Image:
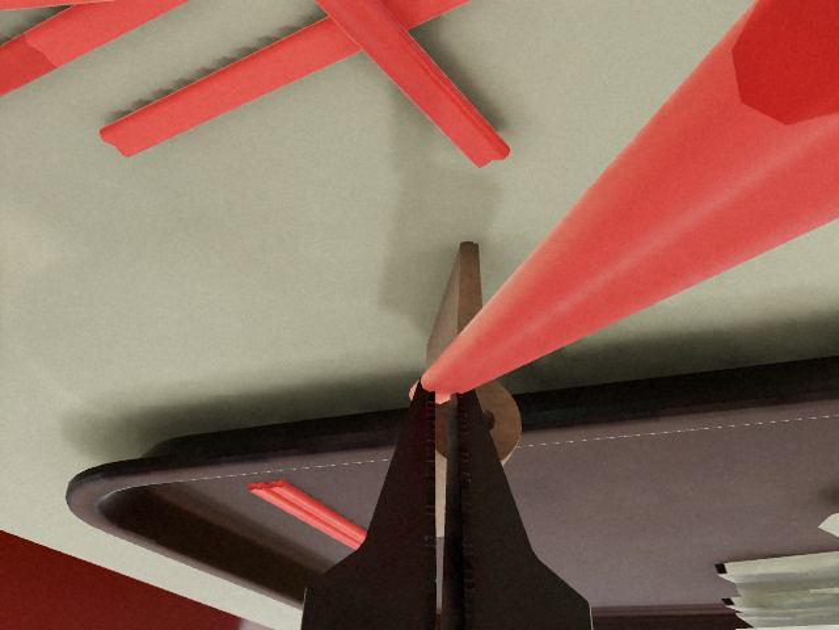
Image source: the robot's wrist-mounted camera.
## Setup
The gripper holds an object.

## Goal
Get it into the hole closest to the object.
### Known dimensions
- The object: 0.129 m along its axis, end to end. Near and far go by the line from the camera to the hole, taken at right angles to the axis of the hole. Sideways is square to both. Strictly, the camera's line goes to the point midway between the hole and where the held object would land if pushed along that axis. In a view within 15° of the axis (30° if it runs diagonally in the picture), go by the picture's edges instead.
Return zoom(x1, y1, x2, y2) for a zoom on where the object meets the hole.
zoom(340, 240, 560, 460)
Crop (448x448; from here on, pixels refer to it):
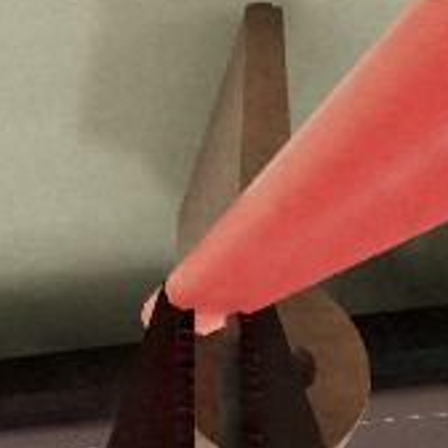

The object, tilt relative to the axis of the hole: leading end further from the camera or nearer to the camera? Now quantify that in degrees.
Further, 20.9 degrees

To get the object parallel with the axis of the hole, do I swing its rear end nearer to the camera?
No
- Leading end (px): [180, 316]
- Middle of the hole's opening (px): [269, 365]
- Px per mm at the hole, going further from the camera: 10.9
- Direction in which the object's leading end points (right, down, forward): [-0.06, 0.15, 0.99]
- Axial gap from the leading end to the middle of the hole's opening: 1.5 mm
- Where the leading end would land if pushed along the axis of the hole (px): [177, 323]
